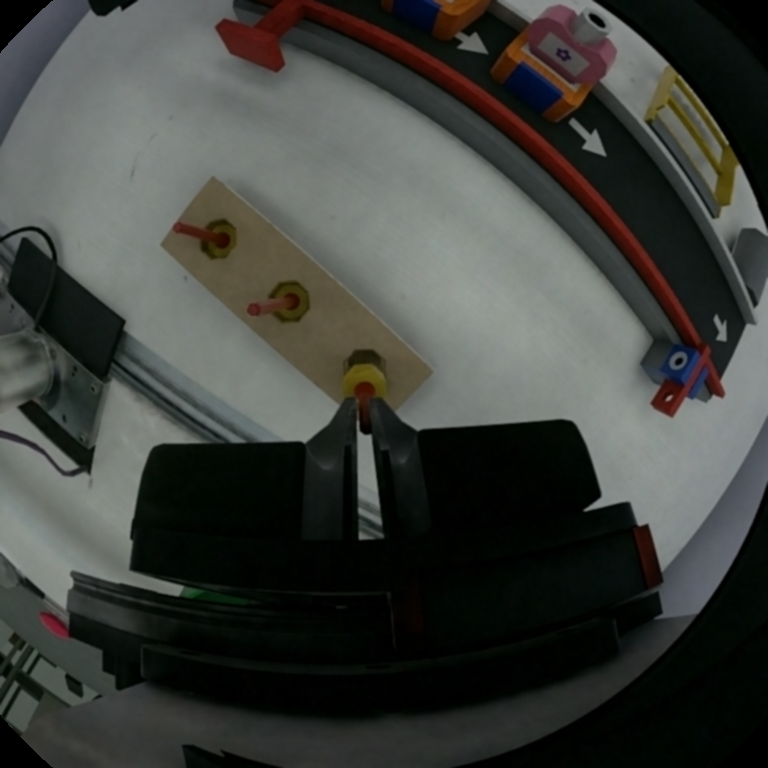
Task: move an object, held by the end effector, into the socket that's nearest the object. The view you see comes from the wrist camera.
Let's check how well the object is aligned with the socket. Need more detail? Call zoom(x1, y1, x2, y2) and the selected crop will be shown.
zoom(300, 330, 400, 430)
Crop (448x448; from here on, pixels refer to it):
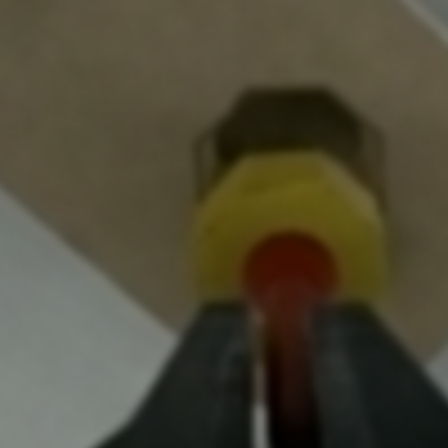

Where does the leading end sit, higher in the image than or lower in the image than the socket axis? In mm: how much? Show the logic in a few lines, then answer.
Leading end at (285, 193), socket at (290, 176)
Gap along the axis ≈ 12.3 mm
Pushed straight in, it lands at (284, 172)
Its miss has a component of 4.7 px up in the image
Scale that way ≈ 7.12 px/mm
Offset = 4.7 / 7.12 = 0.7 mm
Answer: 0.7 mm higher

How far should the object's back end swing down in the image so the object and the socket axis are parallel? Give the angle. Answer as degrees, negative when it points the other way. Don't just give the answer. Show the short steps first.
Leading end at (285, 193)
50 mm back along its center line: (294, 348)
If it were straight, that would be at (292, 316)
The difference has a component of 32.0 px down in the image
At about 9.58 px/mm, that's 32.0 / 9.58 = 3.3 mm
Its back end leans asin(3.3 / 50) = 4° that way, so its leading end points up in the image
Answer: -4

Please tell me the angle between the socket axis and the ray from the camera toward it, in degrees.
13

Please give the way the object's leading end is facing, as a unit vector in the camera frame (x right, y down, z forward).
[-0.07, -0.33, 0.94]
